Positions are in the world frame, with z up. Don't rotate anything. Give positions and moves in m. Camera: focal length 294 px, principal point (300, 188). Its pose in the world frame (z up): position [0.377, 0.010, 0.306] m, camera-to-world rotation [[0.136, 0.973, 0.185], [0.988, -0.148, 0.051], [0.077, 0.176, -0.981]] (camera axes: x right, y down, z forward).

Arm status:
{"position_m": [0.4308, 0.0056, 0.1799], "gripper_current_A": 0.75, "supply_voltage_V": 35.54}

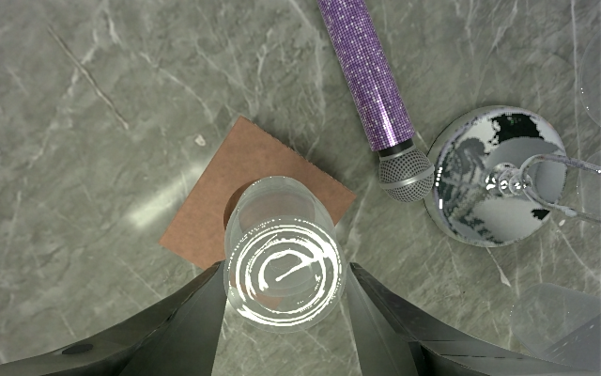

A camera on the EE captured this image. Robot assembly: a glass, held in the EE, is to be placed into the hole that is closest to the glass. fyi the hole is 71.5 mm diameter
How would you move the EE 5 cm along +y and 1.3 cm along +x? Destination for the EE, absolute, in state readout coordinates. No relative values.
[0.4438, 0.0556, 0.1799]
